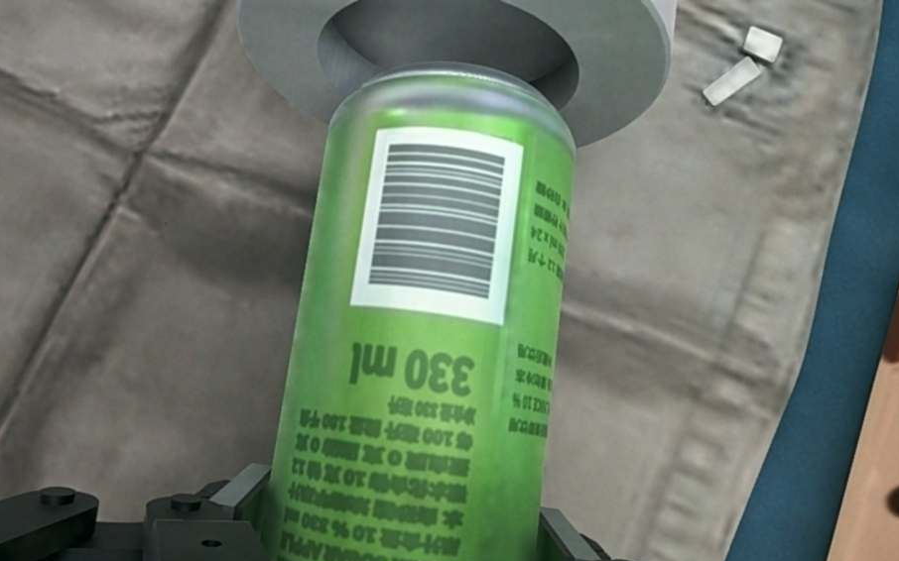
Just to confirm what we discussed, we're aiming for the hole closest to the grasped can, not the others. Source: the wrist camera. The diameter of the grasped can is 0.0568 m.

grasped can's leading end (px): (454, 114)
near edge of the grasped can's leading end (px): (464, 58)
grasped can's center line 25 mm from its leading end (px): (441, 215)
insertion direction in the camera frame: [0.15, -0.98, 0.16]
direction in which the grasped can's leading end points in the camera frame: [0.14, -0.98, 0.16]
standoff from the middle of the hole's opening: 5 mm
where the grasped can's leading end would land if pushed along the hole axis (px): (457, 94)
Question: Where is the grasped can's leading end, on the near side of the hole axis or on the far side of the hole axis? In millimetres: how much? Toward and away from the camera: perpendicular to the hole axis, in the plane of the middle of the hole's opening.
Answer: 8 mm to the far side
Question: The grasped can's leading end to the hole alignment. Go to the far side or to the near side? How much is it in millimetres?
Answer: 8 mm to the near side
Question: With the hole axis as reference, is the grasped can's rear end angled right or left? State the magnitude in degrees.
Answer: 1 degree right
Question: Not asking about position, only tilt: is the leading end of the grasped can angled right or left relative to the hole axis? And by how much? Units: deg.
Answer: 1 degree left
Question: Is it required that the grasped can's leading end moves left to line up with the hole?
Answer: yes
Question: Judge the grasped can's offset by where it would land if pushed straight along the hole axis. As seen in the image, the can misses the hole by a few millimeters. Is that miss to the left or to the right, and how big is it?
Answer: To the right, 3 mm
